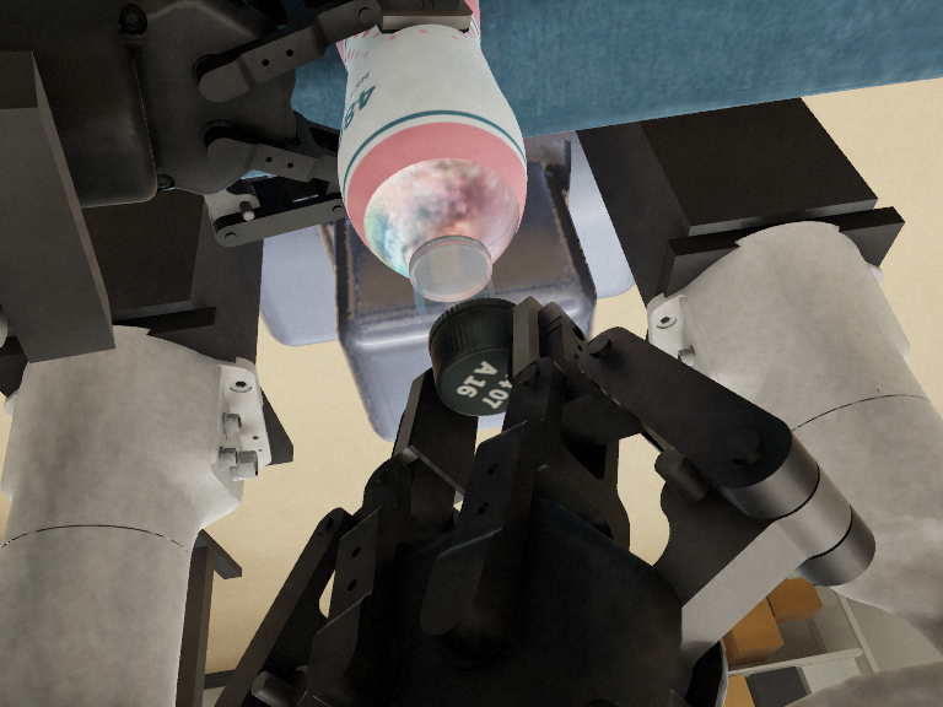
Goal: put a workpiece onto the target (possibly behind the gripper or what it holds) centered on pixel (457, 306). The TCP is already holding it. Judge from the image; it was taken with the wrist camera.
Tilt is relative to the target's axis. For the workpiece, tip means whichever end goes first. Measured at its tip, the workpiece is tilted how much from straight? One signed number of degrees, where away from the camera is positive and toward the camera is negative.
+6°
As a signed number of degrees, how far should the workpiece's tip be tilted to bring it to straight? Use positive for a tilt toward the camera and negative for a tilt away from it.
+6°
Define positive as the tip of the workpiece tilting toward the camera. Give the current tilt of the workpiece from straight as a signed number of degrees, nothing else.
-6
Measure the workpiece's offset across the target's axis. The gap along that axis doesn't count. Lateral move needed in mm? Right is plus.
-5.2 mm
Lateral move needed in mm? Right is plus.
-5.2 mm
